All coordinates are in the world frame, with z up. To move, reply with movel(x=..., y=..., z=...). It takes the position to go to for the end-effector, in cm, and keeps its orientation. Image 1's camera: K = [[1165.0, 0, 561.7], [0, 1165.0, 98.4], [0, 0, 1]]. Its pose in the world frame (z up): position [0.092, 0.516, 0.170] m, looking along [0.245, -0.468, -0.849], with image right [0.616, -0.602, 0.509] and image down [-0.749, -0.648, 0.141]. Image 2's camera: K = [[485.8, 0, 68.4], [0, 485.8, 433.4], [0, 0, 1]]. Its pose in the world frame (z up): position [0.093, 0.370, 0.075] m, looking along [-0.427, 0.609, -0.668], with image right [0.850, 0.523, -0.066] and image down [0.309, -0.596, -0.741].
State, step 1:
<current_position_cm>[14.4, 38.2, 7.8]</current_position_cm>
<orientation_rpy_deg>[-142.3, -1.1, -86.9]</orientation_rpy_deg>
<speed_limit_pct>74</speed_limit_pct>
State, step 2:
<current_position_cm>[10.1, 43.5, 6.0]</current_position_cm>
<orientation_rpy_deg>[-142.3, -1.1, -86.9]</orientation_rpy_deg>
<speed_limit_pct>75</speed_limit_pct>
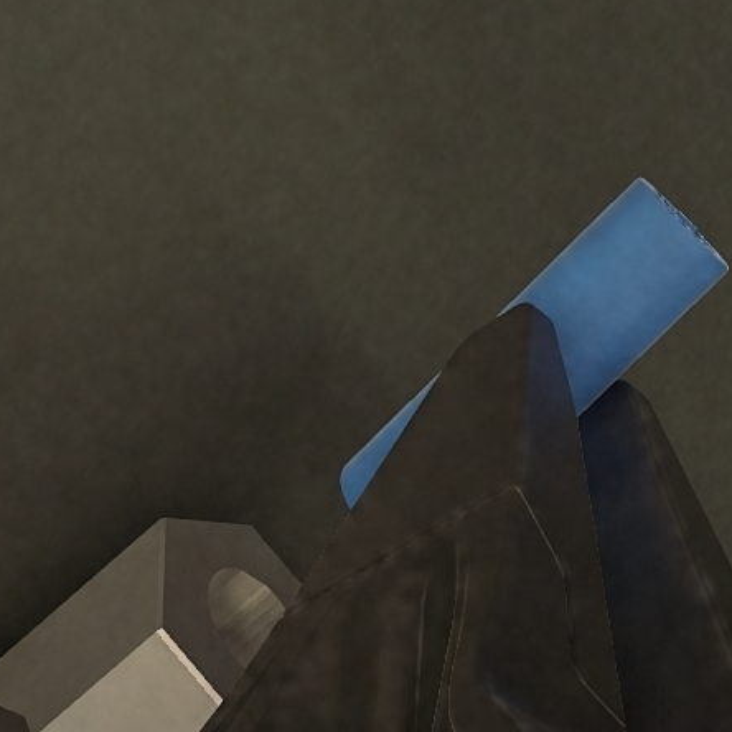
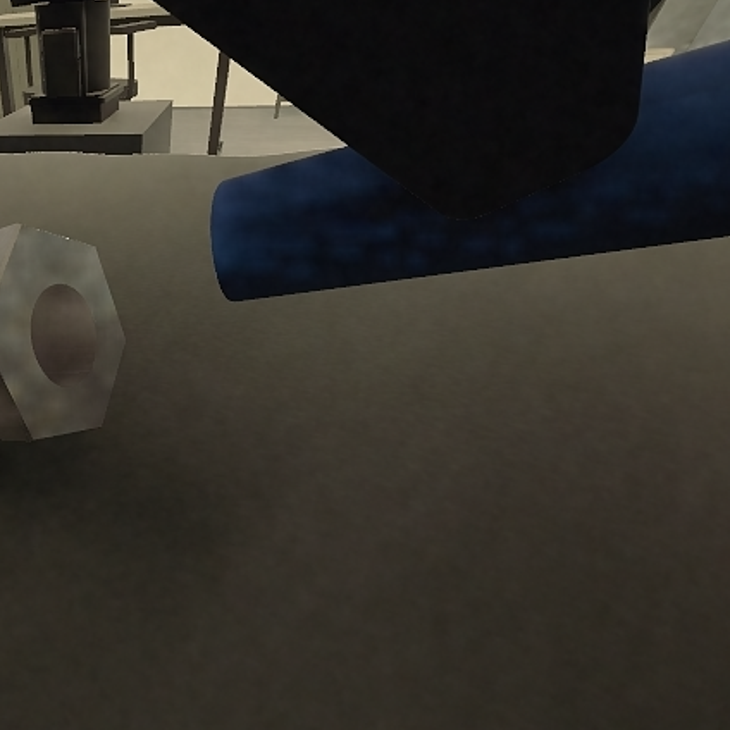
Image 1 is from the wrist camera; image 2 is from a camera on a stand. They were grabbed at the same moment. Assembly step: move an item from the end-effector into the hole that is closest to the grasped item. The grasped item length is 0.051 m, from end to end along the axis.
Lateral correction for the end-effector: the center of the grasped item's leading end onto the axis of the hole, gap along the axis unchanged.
movel(x=10.4, y=42.9, z=5.3)
